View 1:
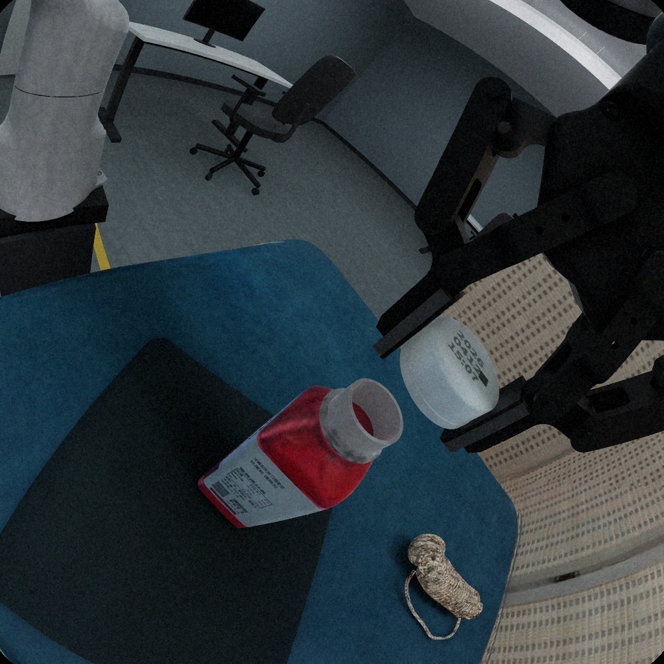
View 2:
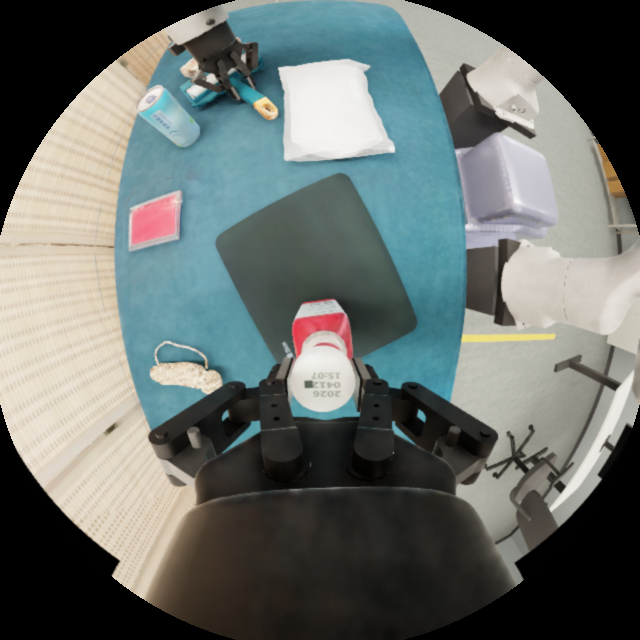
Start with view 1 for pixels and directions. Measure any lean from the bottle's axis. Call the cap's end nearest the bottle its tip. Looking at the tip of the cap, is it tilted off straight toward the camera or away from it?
Away
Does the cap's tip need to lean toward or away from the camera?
It needs to lean toward the camera.
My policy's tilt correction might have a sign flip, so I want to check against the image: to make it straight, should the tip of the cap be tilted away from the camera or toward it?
The tip should be tilted toward the camera.
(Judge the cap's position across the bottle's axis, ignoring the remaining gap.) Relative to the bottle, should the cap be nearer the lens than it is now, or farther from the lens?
Farther
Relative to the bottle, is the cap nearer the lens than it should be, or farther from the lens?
Nearer
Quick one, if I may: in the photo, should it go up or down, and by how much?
Up, 3.0 mm
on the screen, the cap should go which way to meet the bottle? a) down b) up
b
